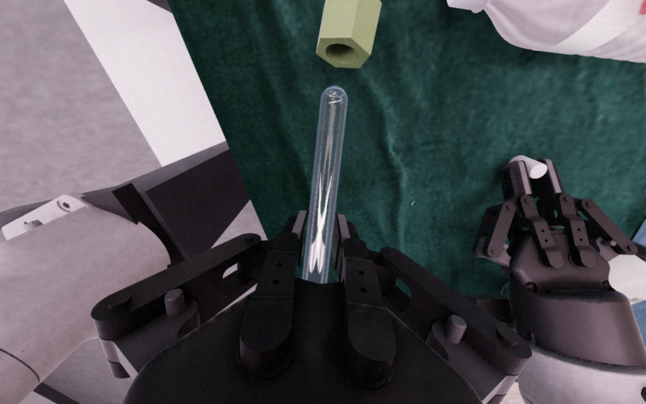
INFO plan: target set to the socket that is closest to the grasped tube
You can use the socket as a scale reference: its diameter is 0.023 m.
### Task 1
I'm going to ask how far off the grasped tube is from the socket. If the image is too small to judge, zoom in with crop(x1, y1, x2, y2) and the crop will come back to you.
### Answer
crop(260, 0, 430, 170)
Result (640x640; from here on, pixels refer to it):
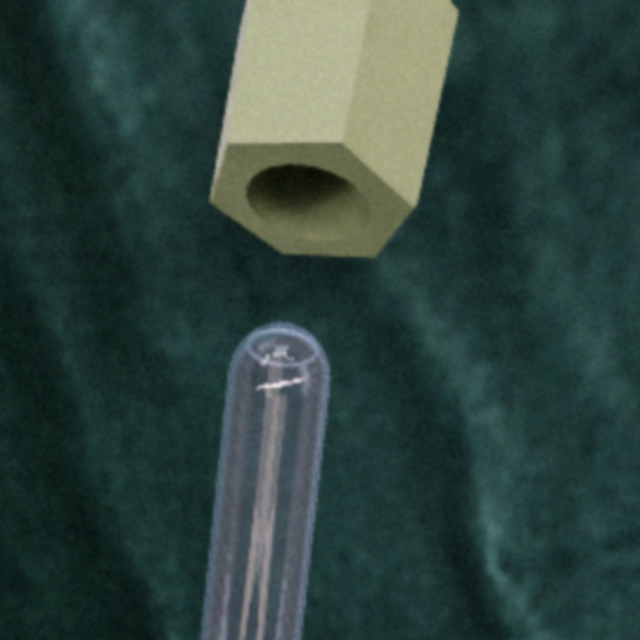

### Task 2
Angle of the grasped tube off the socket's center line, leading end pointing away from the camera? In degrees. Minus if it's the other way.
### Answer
6

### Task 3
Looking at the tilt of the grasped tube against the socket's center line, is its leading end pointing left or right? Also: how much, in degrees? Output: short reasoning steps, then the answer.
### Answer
Leading end at (284, 329)
50 mm back along its center line: (254, 602)
If it were straight, that would be at (231, 600)
The difference has a component of 23.0 px right
At about 5.21 px/mm, that's 23.0 / 5.21 = 4.4 mm
Its tail end leans asin(4.4 / 50) = 5° that way, so its leading end points left
=> left, 5 degrees

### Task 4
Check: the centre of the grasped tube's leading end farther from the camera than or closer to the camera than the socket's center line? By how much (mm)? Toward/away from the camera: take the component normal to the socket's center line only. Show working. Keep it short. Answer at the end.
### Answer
Leading end at (284, 329), socket at (308, 205)
Gap along the axis ≈ 21.8 mm
Pushed straight in, it lands at (309, 200)
Its miss has a component of 5.4 px closer to the camera
Scale that way ≈ 3.16 px/mm
Offset = 5.4 / 3.16 = 1.7 mm
=> closer, 1.7 mm
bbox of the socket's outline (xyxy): [246, 164, 370, 241]
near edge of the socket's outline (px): (315, 167)
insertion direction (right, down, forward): [0.20, -0.97, -0.16]
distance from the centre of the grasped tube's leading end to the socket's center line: 1.7 mm
